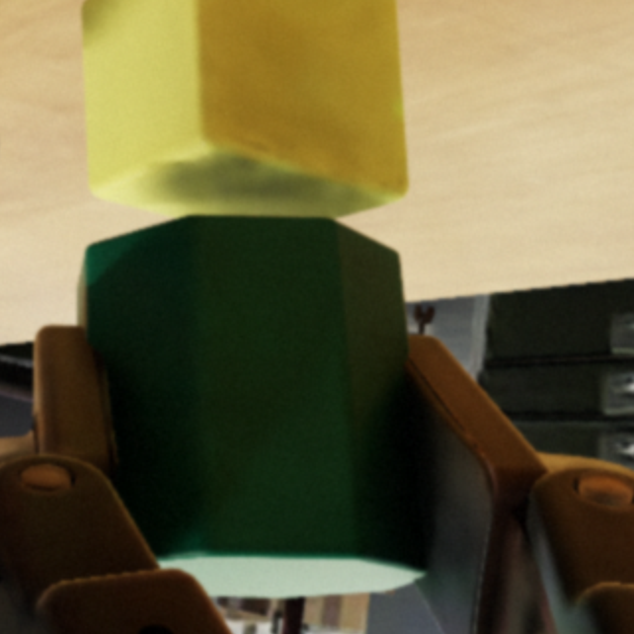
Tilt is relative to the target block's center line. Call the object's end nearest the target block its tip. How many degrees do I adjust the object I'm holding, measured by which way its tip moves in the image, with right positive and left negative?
10°

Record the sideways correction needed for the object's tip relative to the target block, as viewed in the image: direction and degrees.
Right, 10°

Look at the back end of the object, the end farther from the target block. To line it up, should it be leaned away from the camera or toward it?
Away

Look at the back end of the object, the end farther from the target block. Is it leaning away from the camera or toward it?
Toward it

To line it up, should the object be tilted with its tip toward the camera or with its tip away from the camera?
Tilt it 8° with its tip toward the camera.
